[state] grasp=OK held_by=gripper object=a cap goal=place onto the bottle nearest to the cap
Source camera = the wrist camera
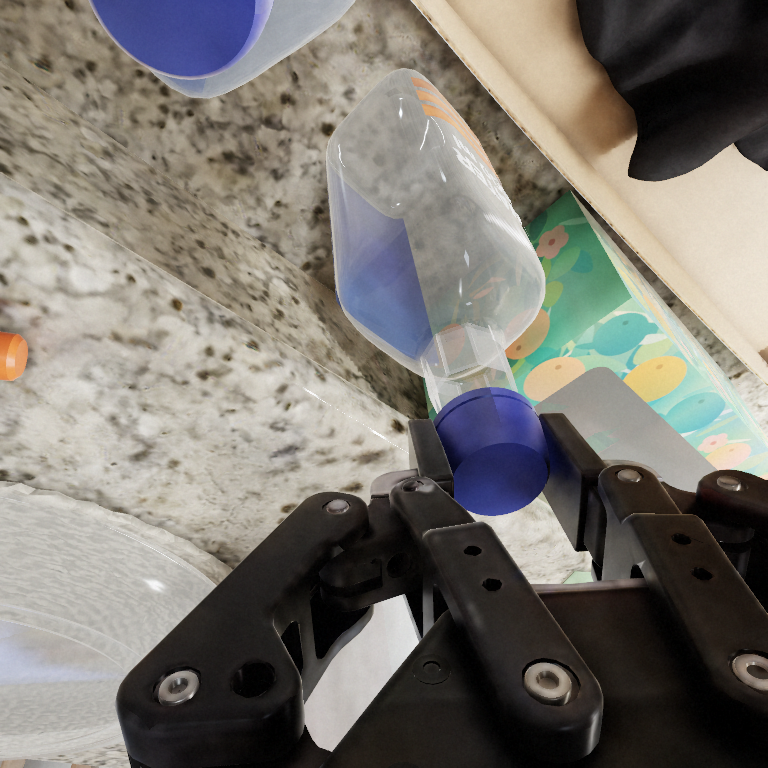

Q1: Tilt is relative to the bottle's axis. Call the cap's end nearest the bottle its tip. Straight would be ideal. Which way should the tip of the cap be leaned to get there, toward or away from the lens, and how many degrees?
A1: Toward the lens, 12°
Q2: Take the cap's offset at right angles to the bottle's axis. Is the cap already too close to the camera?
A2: No
